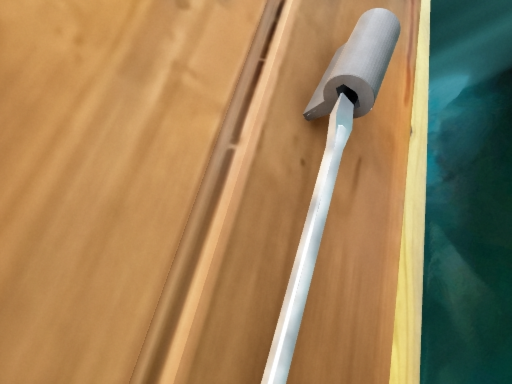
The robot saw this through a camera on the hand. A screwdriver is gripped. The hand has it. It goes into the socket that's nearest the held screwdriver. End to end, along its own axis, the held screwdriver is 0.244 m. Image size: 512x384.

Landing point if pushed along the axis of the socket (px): [348, 96]
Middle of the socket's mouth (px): [348, 97]
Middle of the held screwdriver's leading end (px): [347, 99]
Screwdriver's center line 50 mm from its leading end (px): [318, 208]
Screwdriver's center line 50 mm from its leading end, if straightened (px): [306, 191]
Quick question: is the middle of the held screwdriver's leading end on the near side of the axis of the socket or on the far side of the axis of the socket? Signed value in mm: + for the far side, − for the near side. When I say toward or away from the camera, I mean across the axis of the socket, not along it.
-1
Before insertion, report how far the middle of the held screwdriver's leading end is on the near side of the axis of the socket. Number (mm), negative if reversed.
1
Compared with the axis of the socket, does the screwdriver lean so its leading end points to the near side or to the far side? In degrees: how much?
Near side, 6.8°
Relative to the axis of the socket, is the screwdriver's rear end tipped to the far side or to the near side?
Far side
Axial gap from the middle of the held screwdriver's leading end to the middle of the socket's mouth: 2 mm
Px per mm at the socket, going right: 2.7
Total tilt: 9.4°
